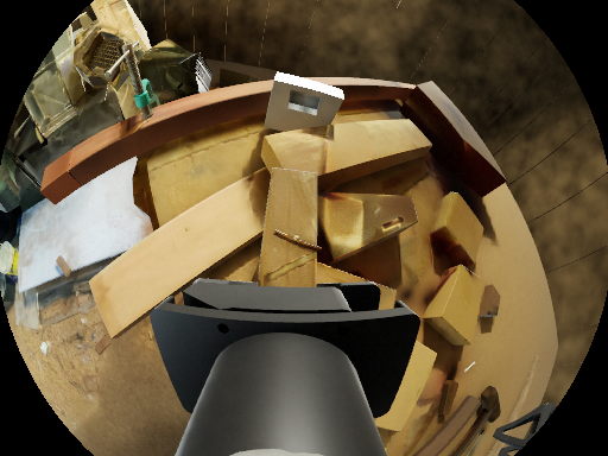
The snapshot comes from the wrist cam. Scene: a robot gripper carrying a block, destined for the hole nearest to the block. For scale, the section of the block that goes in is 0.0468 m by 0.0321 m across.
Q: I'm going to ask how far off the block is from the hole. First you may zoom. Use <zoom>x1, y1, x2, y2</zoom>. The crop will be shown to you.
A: <zoom>150, 0, 430, 280</zoom>
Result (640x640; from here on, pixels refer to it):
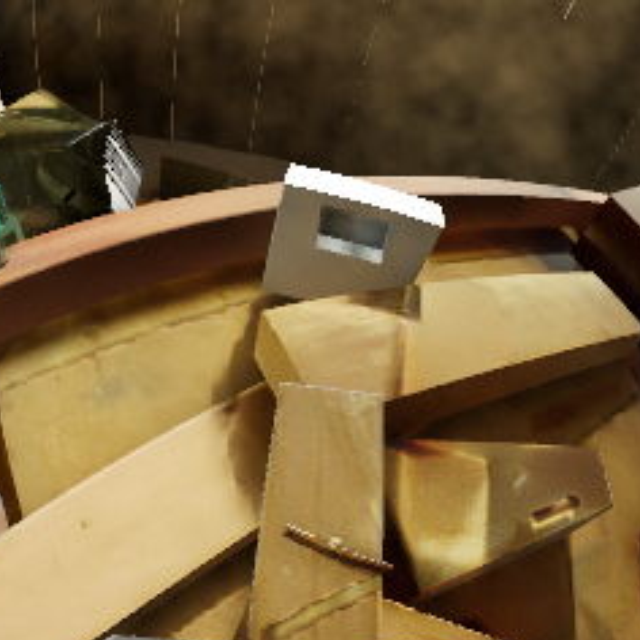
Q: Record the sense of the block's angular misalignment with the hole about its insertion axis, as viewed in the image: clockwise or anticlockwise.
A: anticlockwise
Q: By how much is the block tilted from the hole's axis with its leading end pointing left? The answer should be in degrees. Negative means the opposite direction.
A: 0
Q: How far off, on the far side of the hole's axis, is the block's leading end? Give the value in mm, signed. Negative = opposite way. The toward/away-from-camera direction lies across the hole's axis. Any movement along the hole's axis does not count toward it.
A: -0.1
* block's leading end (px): (332, 410)
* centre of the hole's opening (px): (353, 235)
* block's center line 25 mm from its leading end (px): (327, 457)
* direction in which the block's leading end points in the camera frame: [0.06, -0.90, 0.43]
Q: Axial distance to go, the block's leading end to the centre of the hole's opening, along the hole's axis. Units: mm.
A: Can't tell exactly at this size: roughly 135 to 168 mm. A closer look would settle it.
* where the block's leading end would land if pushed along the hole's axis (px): (353, 235)
